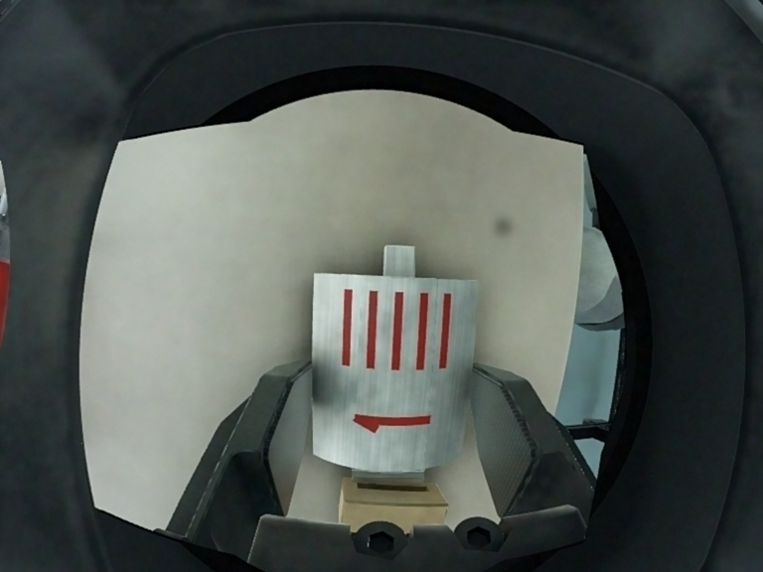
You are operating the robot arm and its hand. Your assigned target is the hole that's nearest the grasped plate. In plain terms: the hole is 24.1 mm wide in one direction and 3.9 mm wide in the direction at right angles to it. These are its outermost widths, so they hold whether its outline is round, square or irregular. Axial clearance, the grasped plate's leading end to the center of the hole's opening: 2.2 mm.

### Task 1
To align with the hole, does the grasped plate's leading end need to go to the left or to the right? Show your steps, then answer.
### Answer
Leading end at (387,481), hole at (393,487)
Gap along the axis ≈ 2.2 mm
Pushed straight in, it lands at (386,486)
Its miss has a component of 7.1 px to the left
Scale that way ≈ 2.95 px/mm
Offset = 7.1 / 2.95 = 2.4 mm
=> right

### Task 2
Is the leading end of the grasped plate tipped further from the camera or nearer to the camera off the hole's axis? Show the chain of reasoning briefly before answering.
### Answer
If it were straight, the grasped plate would be seen about 62° from end-on
It's seen about 55° from end-on
Its rear end leans 62 - 55 = 7° nearer to the camera, so its leading end points further from the camera
=> further

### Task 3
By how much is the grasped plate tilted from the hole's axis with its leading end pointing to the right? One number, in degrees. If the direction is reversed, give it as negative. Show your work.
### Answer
Leading end at (387,481)
50 mm back along its center line: (395,339)
If it were straight, that would be at (411,338)
The difference has a component of 14.4 px to the left
At about 3.28 px/mm, that's 14.4 / 3.28 = 4.4 mm
Its rear end leans asin(4.4 / 50) = 5° that way, so its leading end points to the right
=> 5

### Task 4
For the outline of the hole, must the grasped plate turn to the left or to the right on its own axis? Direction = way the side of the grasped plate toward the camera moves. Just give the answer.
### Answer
right

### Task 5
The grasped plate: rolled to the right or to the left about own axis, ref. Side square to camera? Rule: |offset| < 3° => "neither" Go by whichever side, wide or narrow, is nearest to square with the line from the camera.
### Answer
right
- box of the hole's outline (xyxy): [357, 482, 428, 491]
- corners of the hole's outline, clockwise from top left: (357,482), (426,486), (428,491), (358,488)
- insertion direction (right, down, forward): [-0.15, 0.98, -0.09]
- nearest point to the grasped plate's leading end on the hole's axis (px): (394,482)
